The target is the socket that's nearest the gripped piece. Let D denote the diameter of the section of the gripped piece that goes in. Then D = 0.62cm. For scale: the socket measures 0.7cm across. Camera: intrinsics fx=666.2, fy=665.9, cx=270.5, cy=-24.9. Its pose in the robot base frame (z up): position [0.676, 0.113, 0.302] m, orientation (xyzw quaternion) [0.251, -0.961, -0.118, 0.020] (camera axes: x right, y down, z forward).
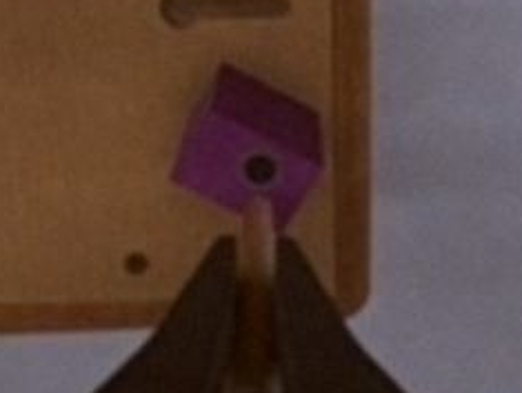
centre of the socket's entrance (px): (260,169)
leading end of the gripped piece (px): (257,207)
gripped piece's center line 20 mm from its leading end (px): (255,289)
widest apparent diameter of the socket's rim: 35 px
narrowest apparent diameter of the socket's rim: 31 px
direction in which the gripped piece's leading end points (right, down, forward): [0.00, -0.32, 0.95]
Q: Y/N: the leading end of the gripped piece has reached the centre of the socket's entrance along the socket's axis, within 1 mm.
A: no
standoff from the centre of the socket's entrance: 10 mm
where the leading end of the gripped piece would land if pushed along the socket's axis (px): (259,178)
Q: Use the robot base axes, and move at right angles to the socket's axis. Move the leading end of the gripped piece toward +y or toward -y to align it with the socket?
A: -y
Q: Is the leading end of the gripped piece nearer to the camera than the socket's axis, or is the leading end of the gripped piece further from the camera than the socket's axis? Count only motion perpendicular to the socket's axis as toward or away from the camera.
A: further
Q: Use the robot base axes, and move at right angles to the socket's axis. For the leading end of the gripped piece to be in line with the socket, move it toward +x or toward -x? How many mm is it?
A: 1 mm +x
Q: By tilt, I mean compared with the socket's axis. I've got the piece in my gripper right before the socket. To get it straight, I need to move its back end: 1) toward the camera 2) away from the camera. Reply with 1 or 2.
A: 1
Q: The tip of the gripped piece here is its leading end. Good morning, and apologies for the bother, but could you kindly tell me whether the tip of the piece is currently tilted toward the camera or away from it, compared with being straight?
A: Toward
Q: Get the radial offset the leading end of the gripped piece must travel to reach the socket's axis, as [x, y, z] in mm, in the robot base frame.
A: [0.8, -1.8, 0.0]
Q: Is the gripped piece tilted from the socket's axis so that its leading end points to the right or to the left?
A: left
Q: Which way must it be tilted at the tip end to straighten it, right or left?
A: right
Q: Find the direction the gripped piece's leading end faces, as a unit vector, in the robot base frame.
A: [0.06, -0.06, -1.00]
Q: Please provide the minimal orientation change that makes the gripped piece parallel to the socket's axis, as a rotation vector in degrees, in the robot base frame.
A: [4, 4, 0]
